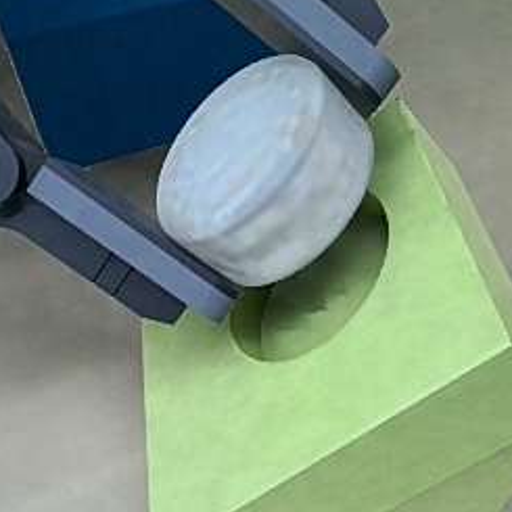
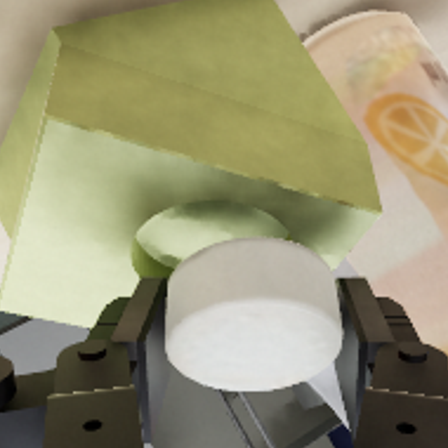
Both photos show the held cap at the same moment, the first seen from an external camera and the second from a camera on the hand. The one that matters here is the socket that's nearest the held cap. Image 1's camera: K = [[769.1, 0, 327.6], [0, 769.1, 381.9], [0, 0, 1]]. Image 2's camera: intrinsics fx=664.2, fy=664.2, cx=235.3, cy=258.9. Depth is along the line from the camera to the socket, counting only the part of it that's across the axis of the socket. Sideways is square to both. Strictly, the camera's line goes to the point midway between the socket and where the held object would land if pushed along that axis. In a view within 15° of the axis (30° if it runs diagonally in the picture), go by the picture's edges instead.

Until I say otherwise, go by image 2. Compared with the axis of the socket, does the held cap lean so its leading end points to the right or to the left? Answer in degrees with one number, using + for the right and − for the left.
0
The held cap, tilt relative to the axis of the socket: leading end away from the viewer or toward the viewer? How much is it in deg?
1° toward
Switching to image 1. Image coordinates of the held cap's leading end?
x=290, y=198
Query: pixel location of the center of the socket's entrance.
x=303, y=271
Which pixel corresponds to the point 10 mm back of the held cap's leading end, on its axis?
x=255, y=165
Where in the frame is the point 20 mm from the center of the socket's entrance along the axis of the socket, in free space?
x=234, y=213
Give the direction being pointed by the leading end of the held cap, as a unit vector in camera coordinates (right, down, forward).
[0.59, 0.42, 0.69]
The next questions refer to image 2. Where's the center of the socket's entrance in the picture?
x=212, y=257
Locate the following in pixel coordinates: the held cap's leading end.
x=250, y=289
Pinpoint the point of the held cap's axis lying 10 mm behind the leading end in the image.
x=252, y=325
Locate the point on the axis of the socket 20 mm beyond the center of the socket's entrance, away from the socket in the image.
x=213, y=325
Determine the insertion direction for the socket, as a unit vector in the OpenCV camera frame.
[-0.03, -0.78, 0.63]
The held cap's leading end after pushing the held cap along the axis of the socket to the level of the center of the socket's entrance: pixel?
x=248, y=251
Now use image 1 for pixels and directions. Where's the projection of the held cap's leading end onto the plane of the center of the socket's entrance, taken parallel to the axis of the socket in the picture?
x=327, y=232
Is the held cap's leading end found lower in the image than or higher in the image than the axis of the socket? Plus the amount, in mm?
8.8 mm higher
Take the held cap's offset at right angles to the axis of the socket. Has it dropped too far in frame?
No
